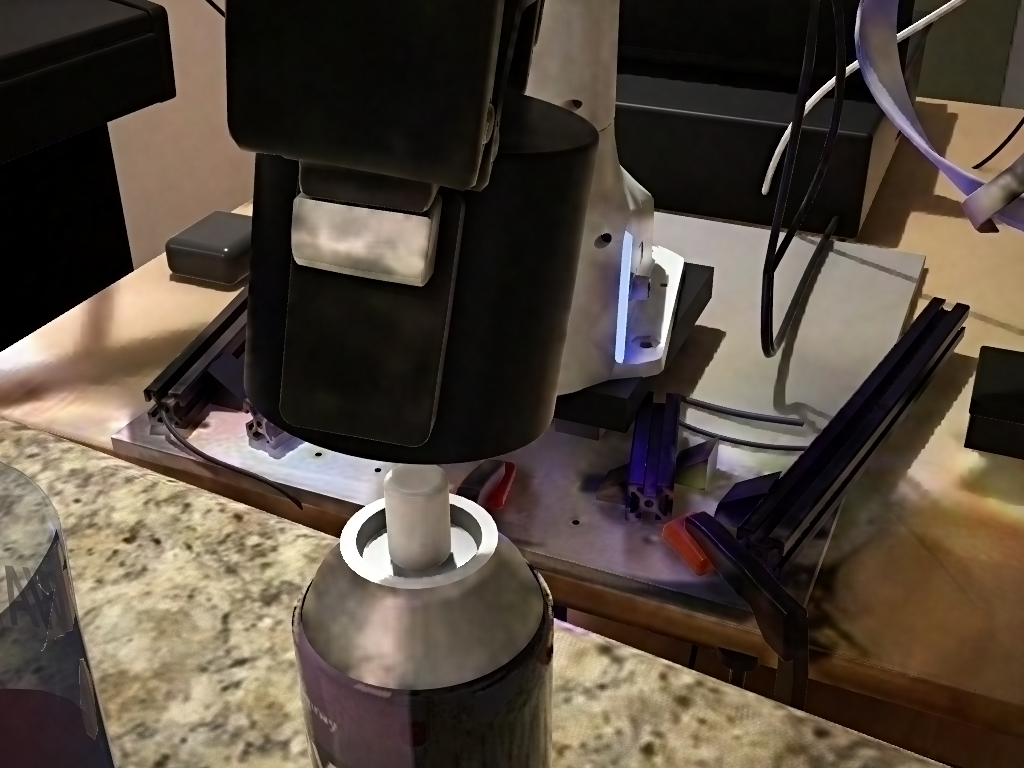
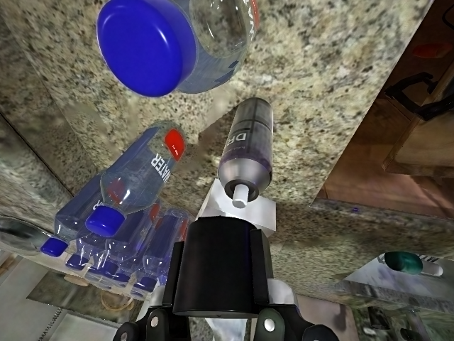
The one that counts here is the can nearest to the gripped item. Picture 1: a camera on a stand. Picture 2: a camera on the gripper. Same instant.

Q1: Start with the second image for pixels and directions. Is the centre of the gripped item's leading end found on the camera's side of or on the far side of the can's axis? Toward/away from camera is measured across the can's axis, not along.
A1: Far side
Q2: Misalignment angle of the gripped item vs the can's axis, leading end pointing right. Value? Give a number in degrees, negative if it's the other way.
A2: -10
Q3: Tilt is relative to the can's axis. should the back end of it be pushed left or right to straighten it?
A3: left
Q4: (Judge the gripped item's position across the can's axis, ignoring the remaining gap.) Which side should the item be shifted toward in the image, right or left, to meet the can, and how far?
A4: Right, 8.3 mm
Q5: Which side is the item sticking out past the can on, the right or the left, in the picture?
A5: left
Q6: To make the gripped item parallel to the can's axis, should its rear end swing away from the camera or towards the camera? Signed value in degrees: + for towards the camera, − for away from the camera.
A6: +4
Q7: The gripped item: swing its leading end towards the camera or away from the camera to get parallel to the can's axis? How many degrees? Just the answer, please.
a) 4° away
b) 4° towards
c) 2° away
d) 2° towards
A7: a
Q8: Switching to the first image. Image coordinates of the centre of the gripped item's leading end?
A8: [401, 390]
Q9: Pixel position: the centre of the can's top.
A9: [415, 476]
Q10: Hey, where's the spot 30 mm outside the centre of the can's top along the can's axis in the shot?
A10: [407, 332]
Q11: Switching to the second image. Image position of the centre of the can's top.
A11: [239, 204]
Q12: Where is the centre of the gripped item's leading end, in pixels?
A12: [222, 232]
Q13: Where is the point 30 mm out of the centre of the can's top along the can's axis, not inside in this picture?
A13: [233, 240]
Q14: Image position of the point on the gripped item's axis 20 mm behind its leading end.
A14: [221, 262]
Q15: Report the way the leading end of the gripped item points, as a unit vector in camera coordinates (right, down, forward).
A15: [0.02, -0.75, 0.67]
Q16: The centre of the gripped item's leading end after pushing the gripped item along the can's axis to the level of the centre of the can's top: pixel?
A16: [228, 205]
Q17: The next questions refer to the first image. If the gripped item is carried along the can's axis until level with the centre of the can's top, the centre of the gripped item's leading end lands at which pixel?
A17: [408, 507]
